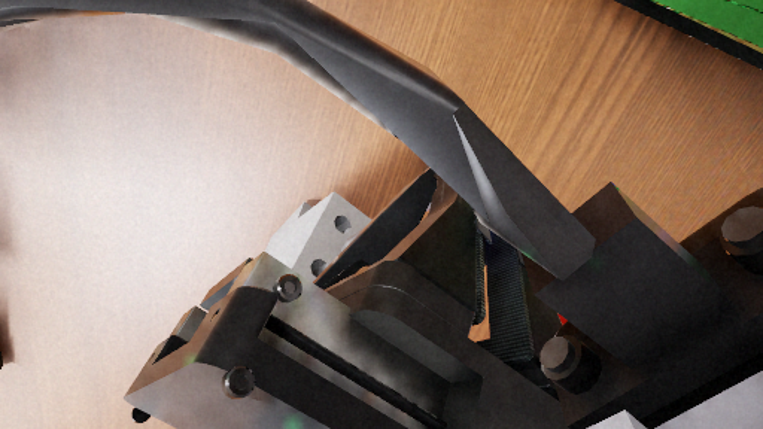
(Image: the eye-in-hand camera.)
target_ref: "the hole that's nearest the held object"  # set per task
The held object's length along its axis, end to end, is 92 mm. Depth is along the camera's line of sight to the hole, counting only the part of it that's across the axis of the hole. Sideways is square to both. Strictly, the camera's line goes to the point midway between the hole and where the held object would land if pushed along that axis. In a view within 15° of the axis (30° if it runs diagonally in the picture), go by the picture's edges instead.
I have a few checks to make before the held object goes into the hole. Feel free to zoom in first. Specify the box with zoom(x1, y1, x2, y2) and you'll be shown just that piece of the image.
zoom(260, 180, 410, 330)
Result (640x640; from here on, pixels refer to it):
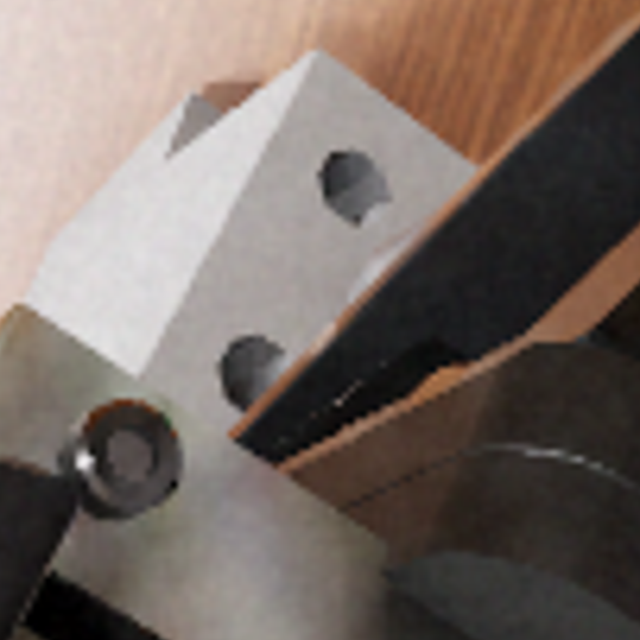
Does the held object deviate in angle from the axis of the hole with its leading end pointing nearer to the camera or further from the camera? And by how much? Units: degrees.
Unclear from this view: somewhere between 10 degrees nearer and 36 degrees further. A closer look or another angle would help.
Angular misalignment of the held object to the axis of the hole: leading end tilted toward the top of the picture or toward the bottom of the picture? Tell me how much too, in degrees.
Hard to tell from this view: probably between 20 degrees up and 25 degrees down. I'd look again from closer, or from another side.
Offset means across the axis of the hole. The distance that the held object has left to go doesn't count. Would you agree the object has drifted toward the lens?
No
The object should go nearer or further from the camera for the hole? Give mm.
Nearer, 7 mm.
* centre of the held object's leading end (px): x=357, y=299
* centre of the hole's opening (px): x=257, y=376
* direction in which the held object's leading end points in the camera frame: [-0.56, 0.36, 0.75]
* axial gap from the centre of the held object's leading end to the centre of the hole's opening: 13 mm
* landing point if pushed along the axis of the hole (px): x=299, y=332
